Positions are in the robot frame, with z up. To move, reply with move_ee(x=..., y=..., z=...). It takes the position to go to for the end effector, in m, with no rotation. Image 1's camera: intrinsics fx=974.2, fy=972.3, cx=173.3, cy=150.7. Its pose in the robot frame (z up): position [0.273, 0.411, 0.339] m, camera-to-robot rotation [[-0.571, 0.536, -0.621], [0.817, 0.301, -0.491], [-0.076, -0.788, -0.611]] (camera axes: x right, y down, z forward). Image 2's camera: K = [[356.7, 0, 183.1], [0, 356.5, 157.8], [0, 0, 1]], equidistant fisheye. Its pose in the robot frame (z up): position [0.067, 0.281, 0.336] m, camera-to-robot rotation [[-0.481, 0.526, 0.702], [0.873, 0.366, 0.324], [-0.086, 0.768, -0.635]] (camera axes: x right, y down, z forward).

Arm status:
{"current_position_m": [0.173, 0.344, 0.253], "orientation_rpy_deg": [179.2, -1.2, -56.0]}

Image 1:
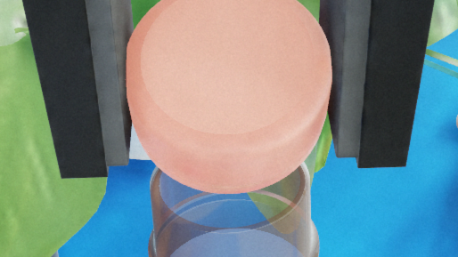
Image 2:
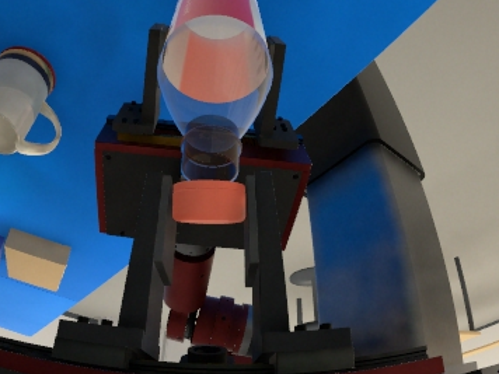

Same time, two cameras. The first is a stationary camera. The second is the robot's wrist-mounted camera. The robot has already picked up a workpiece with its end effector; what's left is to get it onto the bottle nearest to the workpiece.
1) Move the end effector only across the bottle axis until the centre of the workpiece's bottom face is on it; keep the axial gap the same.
move_ee(x=0.177, y=0.346, z=0.253)
